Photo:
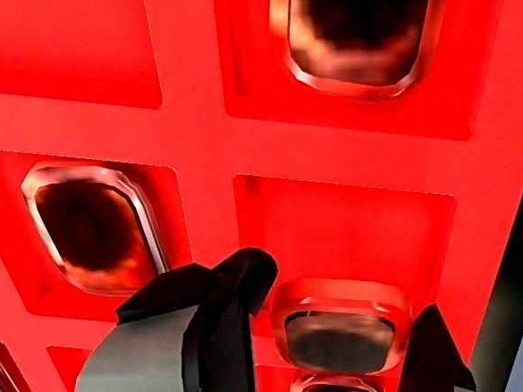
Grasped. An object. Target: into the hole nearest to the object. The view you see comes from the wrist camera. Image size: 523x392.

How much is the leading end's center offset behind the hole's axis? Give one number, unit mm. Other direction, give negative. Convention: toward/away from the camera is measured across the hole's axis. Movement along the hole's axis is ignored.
3

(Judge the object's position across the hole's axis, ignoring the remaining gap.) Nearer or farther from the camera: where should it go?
nearer

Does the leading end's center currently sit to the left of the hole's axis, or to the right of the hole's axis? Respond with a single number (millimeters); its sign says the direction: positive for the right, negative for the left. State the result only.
1

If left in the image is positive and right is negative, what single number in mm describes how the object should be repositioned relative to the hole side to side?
+1 mm

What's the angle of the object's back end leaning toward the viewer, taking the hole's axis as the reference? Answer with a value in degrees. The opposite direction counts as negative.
-19

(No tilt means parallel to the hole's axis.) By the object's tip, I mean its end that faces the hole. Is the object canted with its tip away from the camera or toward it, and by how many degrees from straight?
Tip toward the camera, 19°
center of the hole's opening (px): (340, 275)
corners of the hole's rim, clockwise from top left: (232, 173), (465, 195), (422, 352), (244, 336)
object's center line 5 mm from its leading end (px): (339, 331)
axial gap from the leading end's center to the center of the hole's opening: 12 mm
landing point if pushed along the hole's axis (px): (343, 284)
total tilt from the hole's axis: 19 deg
